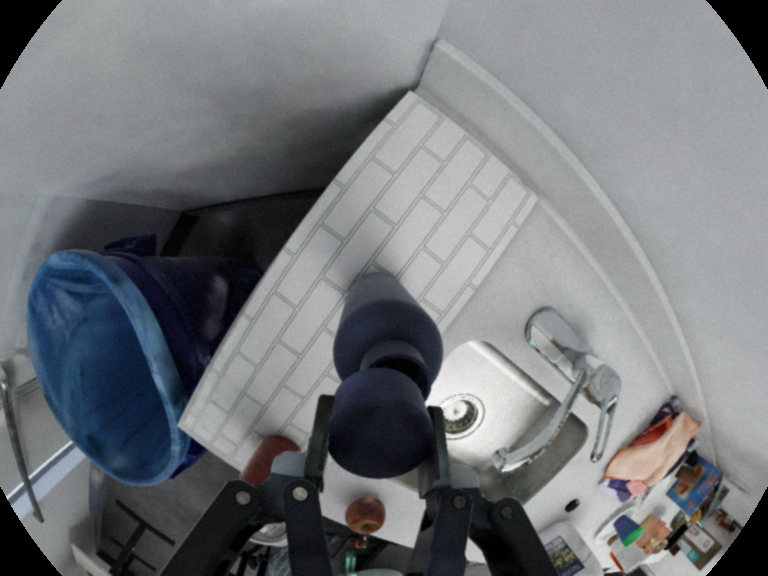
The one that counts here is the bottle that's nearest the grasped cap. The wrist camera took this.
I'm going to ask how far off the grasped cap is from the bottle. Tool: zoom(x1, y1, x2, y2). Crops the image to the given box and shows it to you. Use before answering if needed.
zoom(260, 270, 450, 460)
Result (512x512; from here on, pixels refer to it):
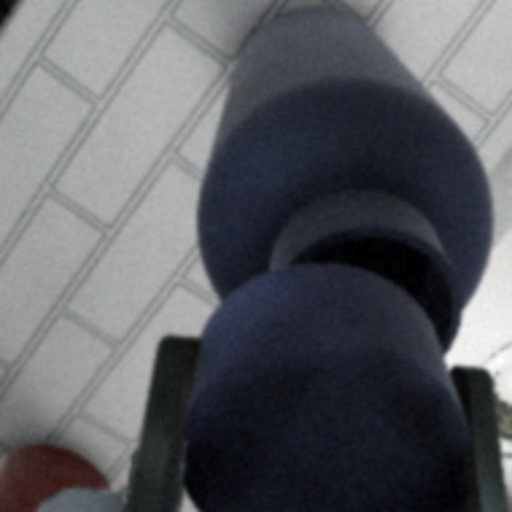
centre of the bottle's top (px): [367, 316]
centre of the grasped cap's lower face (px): [318, 369]
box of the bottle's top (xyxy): [270, 227, 462, 396]
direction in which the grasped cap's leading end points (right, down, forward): [-0.05, -0.17, 0.98]
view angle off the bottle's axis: 29°
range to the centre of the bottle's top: 15.2 cm
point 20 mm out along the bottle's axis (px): [380, 372]
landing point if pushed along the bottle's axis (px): [314, 333]

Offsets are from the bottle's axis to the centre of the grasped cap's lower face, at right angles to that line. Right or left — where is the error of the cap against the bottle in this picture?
Left

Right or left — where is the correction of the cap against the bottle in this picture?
Right

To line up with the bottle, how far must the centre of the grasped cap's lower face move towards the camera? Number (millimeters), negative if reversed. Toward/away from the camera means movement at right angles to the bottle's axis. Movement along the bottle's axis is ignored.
+1.8

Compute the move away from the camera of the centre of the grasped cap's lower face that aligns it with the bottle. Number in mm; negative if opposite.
-1.8
